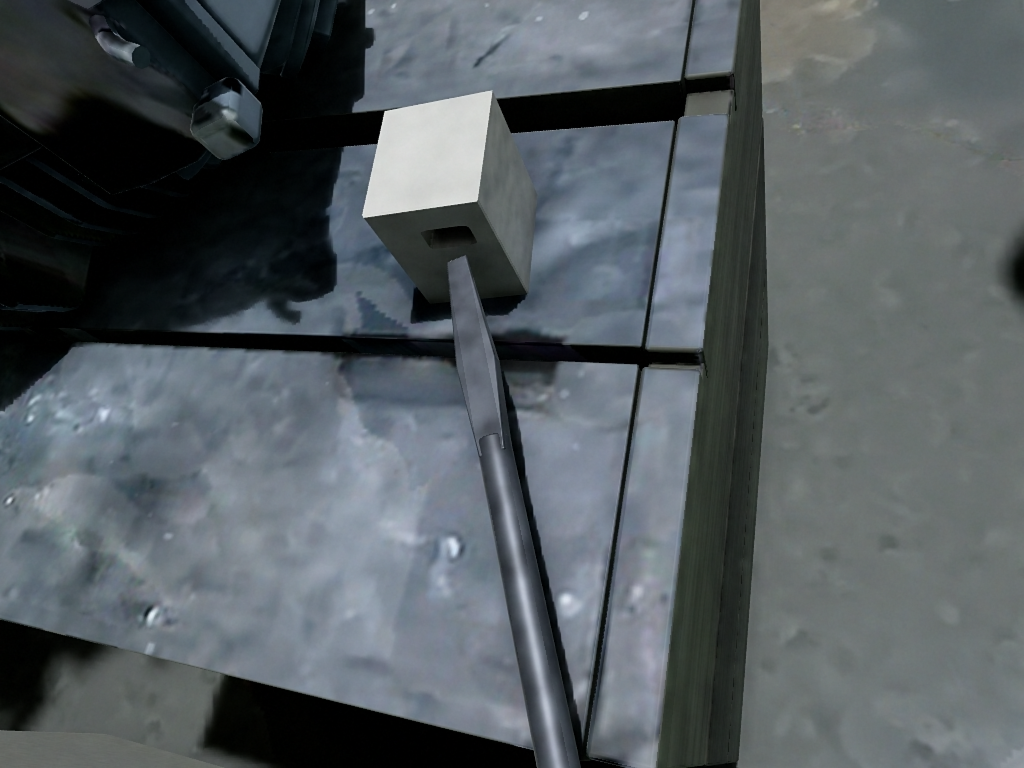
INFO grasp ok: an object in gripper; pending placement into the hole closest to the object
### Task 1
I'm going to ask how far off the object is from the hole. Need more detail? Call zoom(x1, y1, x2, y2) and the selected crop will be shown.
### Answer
zoom(380, 180, 560, 360)
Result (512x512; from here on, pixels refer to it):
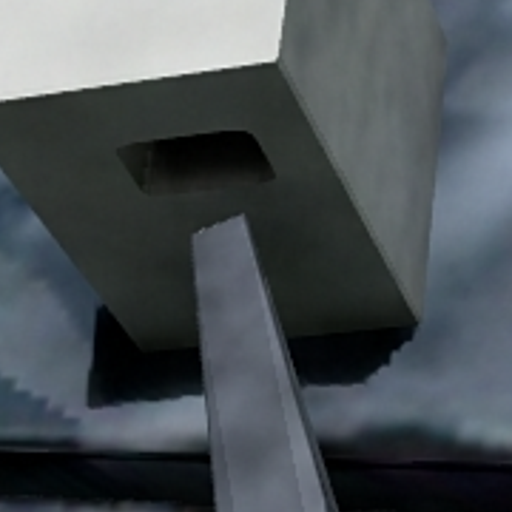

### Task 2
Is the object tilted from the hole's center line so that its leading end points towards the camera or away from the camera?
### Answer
Away

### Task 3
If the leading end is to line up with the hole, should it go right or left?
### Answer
Left

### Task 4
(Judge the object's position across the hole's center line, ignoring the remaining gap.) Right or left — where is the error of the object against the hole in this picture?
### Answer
Right

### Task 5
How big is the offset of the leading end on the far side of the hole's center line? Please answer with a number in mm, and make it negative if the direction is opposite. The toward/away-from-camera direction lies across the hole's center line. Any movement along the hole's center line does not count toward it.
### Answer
+2.2

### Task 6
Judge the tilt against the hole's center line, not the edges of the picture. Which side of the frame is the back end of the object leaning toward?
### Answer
Right

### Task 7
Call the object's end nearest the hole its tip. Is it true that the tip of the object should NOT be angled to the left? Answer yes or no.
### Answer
yes
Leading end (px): (218, 225)
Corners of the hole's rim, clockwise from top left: (110, 146), (249, 127), (280, 181), (146, 198)
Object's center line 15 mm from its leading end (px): (247, 370)
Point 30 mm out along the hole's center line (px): (147, 485)
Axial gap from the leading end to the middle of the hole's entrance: 4.2 mm
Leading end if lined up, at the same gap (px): (189, 205)
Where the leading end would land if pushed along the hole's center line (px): (224, 184)
